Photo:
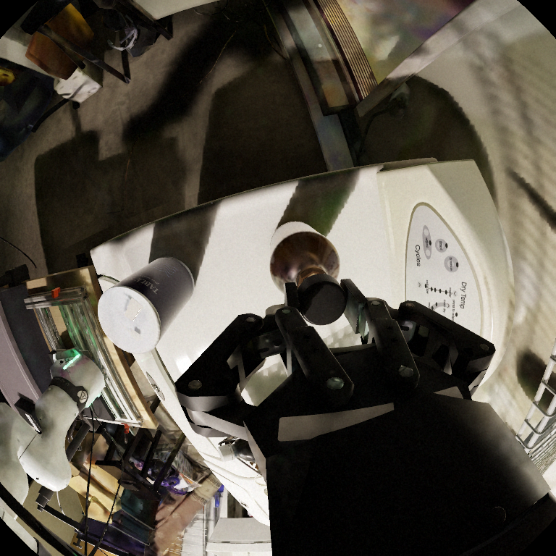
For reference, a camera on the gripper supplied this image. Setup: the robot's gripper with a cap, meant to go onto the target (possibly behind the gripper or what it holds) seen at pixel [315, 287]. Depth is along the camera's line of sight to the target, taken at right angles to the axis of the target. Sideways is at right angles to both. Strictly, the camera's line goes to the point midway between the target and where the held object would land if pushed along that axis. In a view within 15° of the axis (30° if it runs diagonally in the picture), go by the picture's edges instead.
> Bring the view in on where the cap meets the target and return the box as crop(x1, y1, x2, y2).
crop(250, 230, 350, 330)
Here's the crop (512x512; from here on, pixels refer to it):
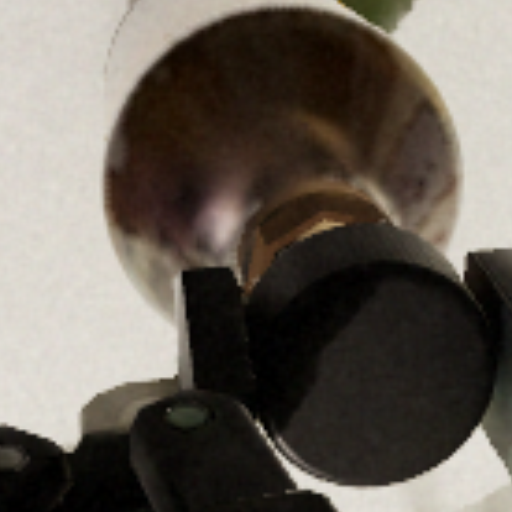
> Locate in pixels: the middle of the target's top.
(336,292)
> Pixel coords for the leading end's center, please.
(356,334)
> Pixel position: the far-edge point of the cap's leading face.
(400,427)
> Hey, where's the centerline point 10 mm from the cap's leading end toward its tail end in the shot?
(371,365)
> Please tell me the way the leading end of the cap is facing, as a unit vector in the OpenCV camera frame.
[-0.03, -0.33, 0.94]
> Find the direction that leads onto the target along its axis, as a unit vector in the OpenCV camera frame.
[-0.02, -0.30, 0.95]
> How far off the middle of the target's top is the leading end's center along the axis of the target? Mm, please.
23 mm
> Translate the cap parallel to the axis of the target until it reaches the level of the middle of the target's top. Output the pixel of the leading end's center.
(329,277)
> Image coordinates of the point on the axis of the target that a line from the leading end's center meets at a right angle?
(364,350)
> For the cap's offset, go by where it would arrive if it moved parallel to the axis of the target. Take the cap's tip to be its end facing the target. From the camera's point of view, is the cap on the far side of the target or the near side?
The near side
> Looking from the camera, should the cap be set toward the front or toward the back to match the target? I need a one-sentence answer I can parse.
It should be set toward the back.
